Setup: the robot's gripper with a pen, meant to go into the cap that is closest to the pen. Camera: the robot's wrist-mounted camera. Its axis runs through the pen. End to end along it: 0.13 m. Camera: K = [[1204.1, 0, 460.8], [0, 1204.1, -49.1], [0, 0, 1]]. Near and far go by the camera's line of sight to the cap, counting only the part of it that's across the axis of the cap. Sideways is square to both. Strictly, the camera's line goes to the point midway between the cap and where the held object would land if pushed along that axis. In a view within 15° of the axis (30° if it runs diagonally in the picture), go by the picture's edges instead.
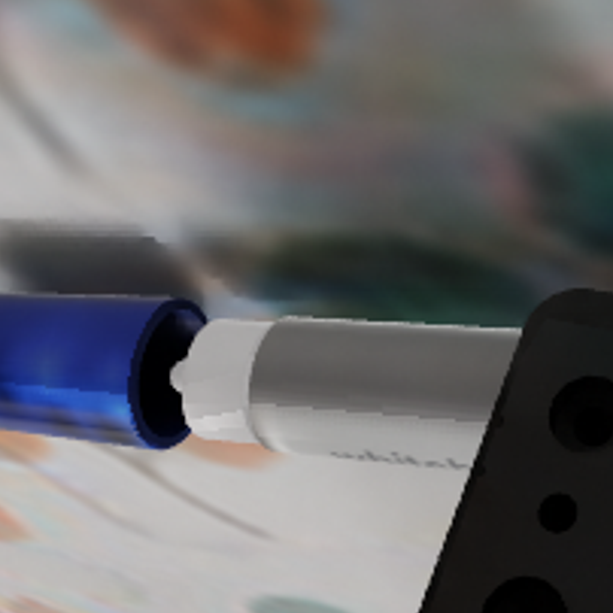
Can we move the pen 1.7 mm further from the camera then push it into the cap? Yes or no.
Yes. It's already straight, so go ahead.
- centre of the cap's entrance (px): (175, 372)
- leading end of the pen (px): (173, 375)
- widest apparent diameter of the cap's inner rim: 130 px
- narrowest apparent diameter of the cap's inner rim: 69 px
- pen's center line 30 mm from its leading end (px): (421, 394)
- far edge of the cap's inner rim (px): (209, 375)
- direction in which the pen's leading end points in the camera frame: [-0.93, 0.06, 0.36]
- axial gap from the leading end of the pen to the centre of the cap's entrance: 0.9 mm
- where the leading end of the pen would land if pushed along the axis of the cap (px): (166, 374)
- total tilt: 0°
